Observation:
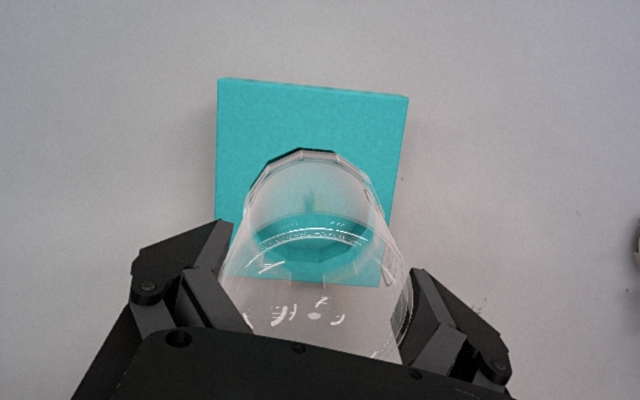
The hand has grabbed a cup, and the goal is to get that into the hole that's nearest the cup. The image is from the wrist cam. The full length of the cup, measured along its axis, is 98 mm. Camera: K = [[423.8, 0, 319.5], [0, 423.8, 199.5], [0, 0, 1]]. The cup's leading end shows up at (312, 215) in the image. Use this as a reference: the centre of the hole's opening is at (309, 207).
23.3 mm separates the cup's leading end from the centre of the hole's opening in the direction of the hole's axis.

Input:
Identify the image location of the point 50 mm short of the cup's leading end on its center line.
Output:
(313, 253)

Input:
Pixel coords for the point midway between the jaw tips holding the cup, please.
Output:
(315, 265)

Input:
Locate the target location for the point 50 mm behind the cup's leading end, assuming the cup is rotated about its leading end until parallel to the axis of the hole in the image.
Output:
(312, 254)

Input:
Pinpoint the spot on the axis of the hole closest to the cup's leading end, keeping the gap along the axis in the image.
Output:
(309, 221)

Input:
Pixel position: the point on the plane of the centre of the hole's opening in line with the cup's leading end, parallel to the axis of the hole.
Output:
(312, 202)

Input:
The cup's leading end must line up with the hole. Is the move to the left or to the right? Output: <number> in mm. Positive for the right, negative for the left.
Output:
-2.2

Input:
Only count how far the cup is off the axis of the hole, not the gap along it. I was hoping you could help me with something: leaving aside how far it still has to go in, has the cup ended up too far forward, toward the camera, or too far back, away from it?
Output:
forward
